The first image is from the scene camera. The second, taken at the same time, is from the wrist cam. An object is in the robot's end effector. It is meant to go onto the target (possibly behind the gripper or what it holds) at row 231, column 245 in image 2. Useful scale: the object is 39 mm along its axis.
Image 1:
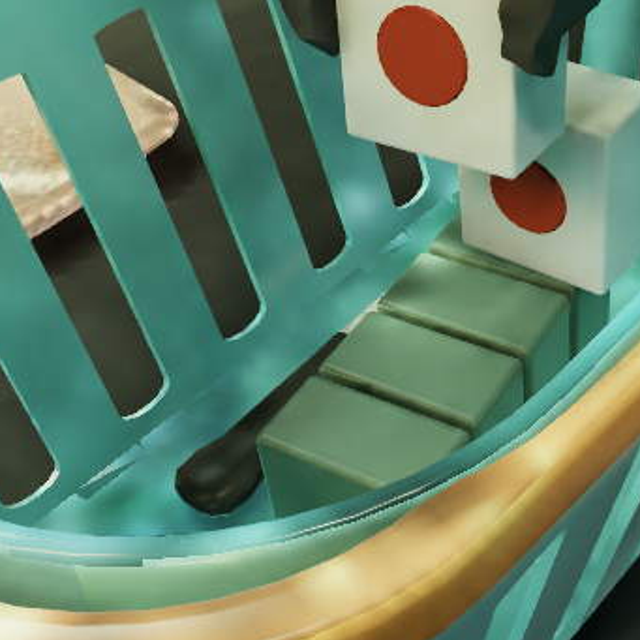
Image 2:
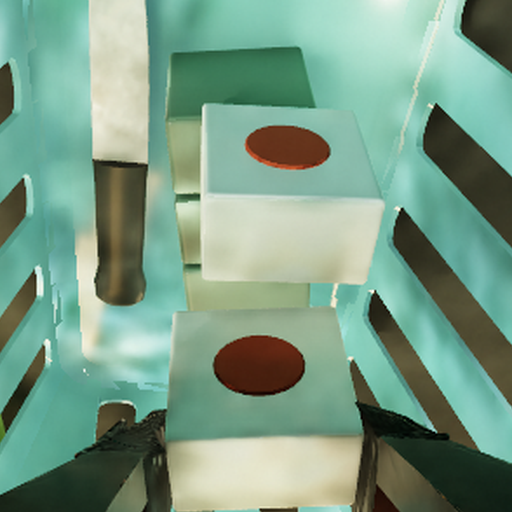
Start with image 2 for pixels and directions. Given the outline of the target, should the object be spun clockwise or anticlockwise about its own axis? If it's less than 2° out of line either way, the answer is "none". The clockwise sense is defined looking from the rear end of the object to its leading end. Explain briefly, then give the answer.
Across its leading end, its midline runs from (176, 346) to (332, 340)
Matched to the target, that would run from (176, 347) to (332, 339)
So it's rolled about 1° clockwise
Answer: none

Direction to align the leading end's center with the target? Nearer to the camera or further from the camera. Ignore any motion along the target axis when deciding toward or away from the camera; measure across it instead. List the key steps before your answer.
Image 2: leading end at (254, 343), target at (245, 231)
Image 1: leading end at (455, 134), target at (472, 298)
Let g be the gap along the axis, d the offset away from image 2's camera, and s the offset to the right in image 2
s ≈ -0.2 mm
In image 2 it looks 24.4 mm out along the axis: 0.56 g + 0.83 d = 24.4
In image 1 it looks 30.0 mm out along the axis: 0.76 g - 0.57 d - 0.31 s = 30.0
Solving: g = 40.8 mm, d = 1.9 mm
Answer: nearer

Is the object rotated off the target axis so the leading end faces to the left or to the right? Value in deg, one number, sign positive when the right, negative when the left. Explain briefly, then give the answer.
Leading end at (254, 343)
30 mm back along its center line: (261, 440)
If it were straight, that would be at (263, 448)
The difference has a component of 0.7 px to the left
At about 5.15 px/mm, that's 0.7 / 5.15 = 0.1 mm
Its rear end leans asin(0.1 / 30) = 0° that way
Answer: 0

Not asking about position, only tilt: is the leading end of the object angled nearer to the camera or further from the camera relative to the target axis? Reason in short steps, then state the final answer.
If it were straight, the object would be seen about 43° from end-on
It's seen about 38° from end-on
Its rear end leans 43 - 38 = 5° nearer to the camera, so its leading end points further from the camera
Answer: further

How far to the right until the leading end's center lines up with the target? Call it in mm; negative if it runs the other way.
0.2

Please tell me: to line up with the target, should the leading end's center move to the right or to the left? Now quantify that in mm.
right, 0.2 mm
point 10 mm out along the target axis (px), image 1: (469, 260)
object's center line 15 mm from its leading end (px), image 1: (453, 58)
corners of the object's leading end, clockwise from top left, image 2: (172, 308), (335, 303), (329, 375), (179, 380)
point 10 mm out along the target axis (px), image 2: (247, 254)
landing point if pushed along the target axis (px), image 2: (245, 238)
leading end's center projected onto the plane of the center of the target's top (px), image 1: (466, 303)
